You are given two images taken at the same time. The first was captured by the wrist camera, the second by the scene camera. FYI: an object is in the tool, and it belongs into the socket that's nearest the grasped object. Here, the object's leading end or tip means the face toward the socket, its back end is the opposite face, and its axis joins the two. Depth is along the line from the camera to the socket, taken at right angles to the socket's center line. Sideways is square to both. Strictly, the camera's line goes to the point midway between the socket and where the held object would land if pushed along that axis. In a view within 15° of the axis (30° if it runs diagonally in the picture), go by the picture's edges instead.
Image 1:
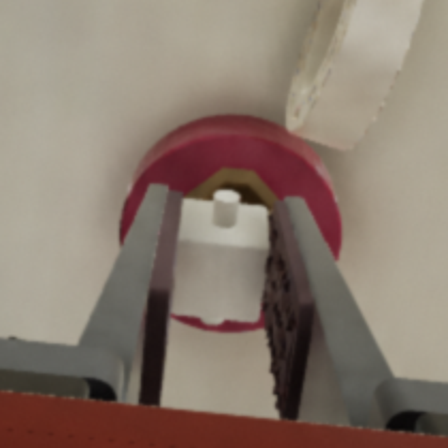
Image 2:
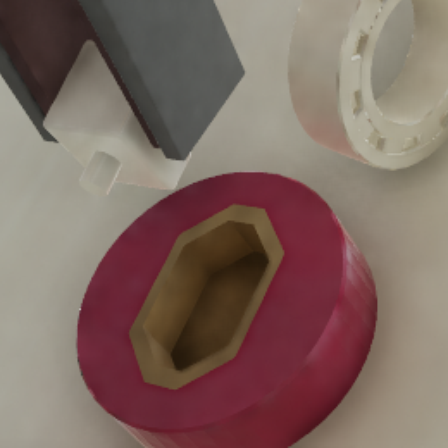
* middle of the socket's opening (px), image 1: [229, 240]
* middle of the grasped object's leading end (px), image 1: [219, 237]
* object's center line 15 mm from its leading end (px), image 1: [218, 277]
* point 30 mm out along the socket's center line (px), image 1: [228, 306]
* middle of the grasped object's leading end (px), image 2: [155, 143]
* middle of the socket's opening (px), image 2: [205, 293]
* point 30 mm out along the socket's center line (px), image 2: [121, 196]
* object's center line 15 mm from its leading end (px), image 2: [109, 92]
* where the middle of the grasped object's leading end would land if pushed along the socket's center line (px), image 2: [223, 226]
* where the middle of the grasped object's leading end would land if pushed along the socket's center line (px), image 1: [221, 187]

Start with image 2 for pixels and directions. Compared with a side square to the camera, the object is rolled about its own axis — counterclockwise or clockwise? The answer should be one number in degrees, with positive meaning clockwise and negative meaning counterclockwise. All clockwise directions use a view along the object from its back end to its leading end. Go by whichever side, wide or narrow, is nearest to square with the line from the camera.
-30

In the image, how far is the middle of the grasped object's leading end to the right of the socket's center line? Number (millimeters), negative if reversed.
10

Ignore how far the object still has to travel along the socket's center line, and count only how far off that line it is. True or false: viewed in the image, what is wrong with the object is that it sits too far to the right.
True

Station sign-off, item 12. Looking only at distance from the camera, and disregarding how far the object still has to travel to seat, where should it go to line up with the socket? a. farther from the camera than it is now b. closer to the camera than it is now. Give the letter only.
b

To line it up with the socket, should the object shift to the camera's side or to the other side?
the camera's side

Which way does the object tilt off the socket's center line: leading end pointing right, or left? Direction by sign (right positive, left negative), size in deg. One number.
3
